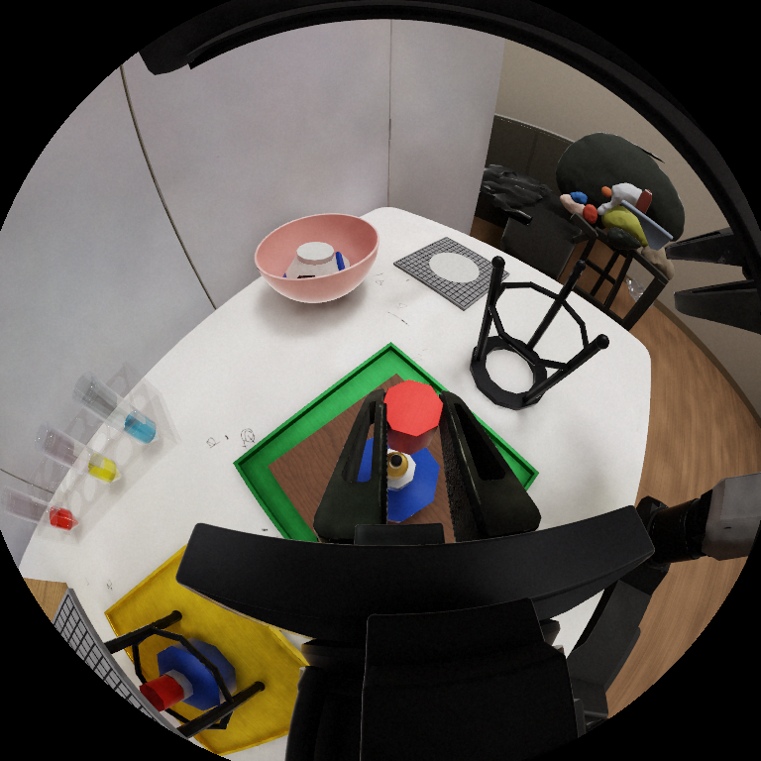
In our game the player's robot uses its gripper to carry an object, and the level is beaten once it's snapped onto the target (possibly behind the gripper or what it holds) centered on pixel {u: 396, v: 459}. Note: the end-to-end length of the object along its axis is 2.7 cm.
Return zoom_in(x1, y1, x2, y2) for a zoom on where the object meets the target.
zoom_in(370, 380, 470, 480)
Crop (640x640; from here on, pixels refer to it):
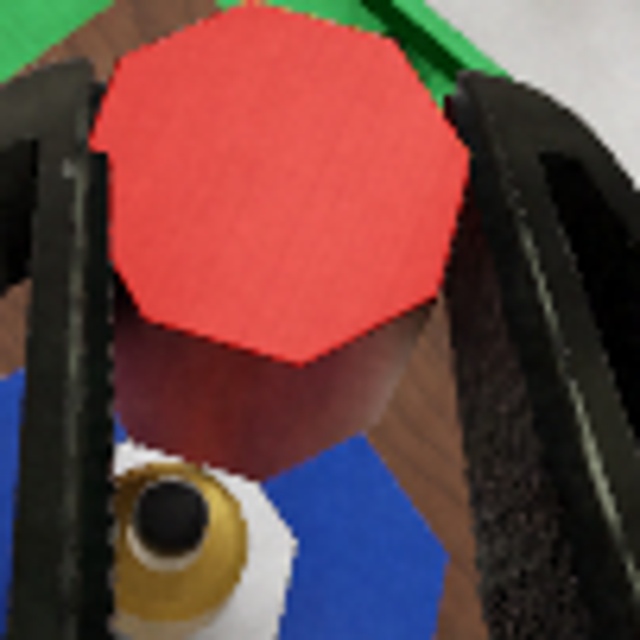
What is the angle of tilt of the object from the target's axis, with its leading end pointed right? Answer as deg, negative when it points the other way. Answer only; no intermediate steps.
1
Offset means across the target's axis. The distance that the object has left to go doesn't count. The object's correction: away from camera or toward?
Toward the camera.
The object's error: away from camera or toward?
Away from the camera.
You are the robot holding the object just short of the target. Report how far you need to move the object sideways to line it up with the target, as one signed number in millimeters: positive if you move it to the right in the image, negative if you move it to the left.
-1.7 mm
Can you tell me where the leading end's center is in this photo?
(241, 323)
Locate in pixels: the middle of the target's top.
(172, 511)
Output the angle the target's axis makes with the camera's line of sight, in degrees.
15 degrees
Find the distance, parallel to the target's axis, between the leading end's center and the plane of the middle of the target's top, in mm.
Hard to tell when looking along the axis: probably 16 to 33 mm. A side view would settle it.
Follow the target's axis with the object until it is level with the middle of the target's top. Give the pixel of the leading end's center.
(213, 428)
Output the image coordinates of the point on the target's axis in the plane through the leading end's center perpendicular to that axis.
(194, 420)
